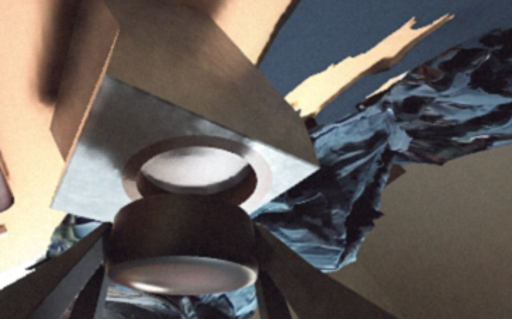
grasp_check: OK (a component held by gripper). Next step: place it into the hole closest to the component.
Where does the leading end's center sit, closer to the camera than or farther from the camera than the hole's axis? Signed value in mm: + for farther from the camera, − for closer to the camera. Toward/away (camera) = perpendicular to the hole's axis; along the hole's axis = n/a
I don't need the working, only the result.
-5
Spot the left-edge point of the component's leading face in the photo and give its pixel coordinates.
(115, 225)
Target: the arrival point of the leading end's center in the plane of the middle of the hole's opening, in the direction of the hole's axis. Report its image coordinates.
(183, 180)
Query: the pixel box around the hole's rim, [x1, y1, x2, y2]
[136, 146, 256, 215]
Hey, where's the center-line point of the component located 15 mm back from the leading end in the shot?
(182, 264)
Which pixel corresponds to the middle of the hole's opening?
(196, 186)
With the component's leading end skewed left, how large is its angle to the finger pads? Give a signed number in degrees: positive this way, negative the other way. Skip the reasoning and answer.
0
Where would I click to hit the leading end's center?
(183, 225)
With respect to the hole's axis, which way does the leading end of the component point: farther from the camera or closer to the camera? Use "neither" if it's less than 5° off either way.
neither
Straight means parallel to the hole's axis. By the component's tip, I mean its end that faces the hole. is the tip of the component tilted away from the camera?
no
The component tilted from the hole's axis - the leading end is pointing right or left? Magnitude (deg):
0°
